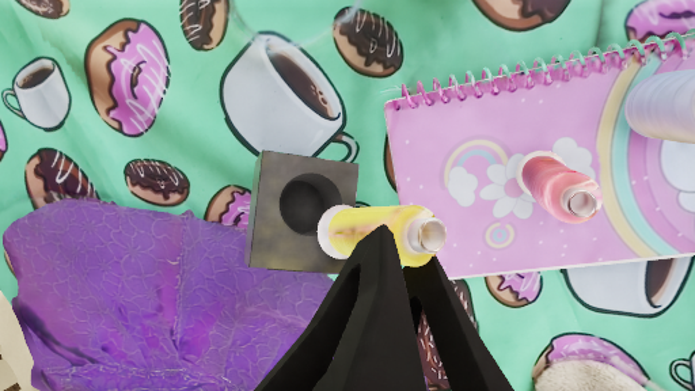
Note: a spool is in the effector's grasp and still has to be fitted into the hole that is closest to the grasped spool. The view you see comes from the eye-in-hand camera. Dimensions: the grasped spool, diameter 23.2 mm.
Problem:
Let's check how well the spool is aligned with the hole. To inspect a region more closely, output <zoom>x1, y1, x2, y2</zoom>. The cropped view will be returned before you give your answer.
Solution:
<zoom>210, 100, 470, 360</zoom>
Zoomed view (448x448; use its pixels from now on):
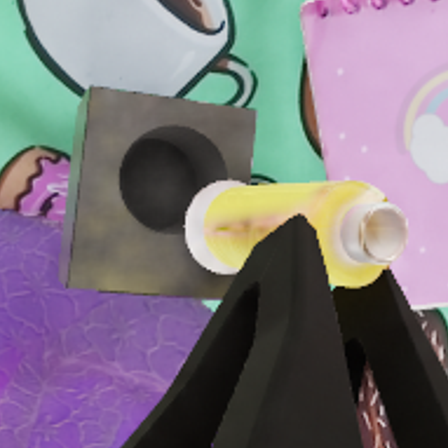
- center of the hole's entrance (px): (174, 179)
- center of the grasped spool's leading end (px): (227, 226)
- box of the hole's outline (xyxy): [118, 125, 228, 234]
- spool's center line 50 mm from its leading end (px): (341, 232)
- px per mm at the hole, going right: 4.0
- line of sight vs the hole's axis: 12°
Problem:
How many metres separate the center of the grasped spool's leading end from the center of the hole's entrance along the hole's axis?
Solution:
Can't tell exactly from nearly end-on: probably 0.000 to 0.008 m. A look from the side would settle it.
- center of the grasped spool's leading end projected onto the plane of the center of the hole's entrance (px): (223, 226)
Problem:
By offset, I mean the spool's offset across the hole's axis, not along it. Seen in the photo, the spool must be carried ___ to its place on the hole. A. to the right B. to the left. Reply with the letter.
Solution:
B
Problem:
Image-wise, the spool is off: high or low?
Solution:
Low
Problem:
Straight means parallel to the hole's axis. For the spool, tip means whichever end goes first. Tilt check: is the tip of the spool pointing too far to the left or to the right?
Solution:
left
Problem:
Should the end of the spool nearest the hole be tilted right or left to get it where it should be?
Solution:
right
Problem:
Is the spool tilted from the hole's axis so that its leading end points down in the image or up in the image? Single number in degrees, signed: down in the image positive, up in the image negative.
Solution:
0
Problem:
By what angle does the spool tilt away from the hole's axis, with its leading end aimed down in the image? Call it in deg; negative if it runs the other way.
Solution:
0
